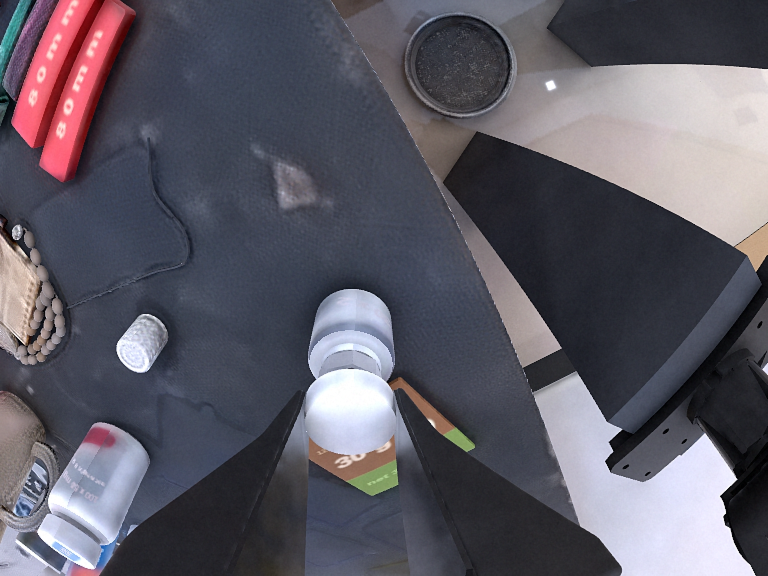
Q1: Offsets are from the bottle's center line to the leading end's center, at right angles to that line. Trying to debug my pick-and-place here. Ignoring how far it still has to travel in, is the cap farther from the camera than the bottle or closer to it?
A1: Closer

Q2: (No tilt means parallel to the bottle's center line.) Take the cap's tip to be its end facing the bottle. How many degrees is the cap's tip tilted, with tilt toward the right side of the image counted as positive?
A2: -3°

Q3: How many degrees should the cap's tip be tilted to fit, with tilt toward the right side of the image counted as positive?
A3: 3°

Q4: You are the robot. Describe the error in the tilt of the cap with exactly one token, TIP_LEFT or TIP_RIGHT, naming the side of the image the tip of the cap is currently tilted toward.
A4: TIP_LEFT

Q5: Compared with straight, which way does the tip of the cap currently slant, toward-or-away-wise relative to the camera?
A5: Away from the camera

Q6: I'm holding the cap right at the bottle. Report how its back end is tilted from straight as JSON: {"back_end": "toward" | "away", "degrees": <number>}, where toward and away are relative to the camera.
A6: {"back_end": "toward", "degrees": 2}

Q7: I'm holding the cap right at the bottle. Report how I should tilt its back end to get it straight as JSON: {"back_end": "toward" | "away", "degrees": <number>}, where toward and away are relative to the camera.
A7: {"back_end": "away", "degrees": 2}
